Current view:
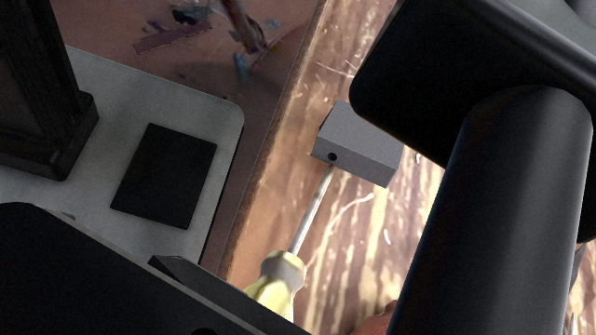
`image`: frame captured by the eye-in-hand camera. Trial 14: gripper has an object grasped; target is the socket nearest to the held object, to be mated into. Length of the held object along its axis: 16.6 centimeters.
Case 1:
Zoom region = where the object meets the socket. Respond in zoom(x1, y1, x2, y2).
zoom(270, 120, 370, 220)
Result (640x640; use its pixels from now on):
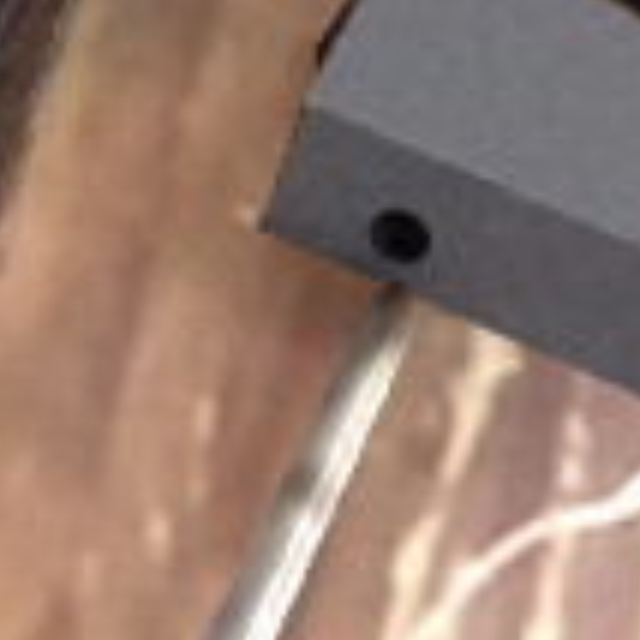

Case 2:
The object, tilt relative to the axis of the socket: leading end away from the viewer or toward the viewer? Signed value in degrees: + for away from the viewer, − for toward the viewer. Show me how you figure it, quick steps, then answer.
If it were straight, the object would be seen about 41° from end-on
It's seen about 42° from end-on
Its back end leans 42 - 41 = 1° away from the viewer, so its leading end points toward the viewer
So: -1

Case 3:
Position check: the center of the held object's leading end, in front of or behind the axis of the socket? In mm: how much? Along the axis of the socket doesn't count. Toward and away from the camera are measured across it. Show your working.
Leading end at (404, 285), socket at (399, 236)
Gap along the axis ≈ 0.8 mm
Pushed straight in, it lands at (407, 279)
Its miss has a component of 35.8 px away from the viewer
Scale that way ≈ 8.75 px/mm
Offset = 35.8 / 8.75 = 4.1 mm
So: 4.1 mm behind

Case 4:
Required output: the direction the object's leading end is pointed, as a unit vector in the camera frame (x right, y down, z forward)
[0.35, -0.61, 0.72]

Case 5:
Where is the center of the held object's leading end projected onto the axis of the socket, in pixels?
(396, 241)

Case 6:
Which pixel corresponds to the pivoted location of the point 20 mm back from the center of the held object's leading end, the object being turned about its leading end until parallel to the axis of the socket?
(336, 430)
